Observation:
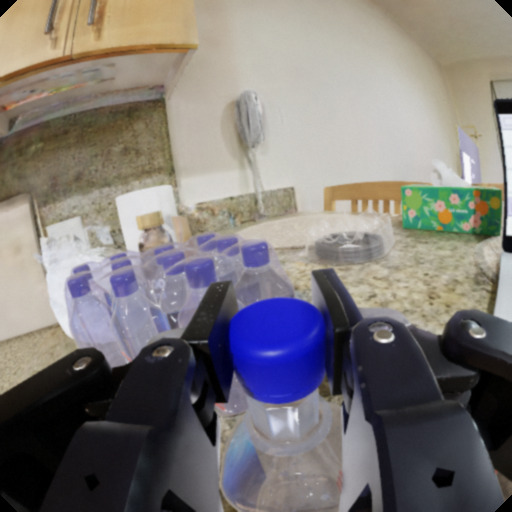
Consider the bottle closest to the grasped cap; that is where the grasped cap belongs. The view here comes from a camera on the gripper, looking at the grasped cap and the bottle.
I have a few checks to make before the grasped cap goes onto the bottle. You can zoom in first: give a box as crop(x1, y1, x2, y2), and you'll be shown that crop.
crop(240, 290, 400, 450)
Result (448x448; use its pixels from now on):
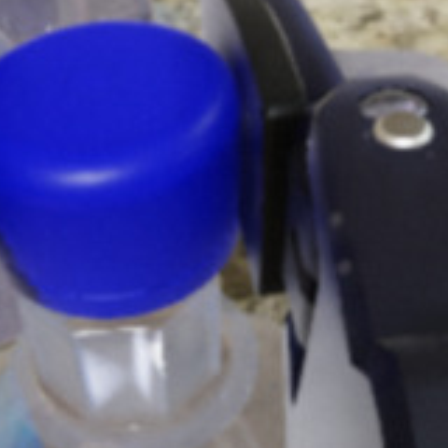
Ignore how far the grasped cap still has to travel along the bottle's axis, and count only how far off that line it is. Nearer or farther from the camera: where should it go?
nearer
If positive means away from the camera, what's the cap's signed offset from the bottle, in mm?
+4.9 mm
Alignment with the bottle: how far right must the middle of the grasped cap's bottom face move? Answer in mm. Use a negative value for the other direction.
-0.5
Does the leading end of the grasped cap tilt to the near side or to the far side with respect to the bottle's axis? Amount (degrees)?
3.1° to the far side
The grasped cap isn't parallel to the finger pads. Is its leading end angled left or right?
right
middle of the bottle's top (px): x=117, y=266
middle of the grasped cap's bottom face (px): x=116, y=220
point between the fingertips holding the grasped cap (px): x=97, y=37
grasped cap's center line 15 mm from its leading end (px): x=100, y=123
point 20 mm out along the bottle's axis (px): x=97, y=128
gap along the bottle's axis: 2.8 mm
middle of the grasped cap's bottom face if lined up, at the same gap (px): x=115, y=250
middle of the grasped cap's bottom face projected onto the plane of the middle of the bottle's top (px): x=118, y=236
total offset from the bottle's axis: 4.9 mm
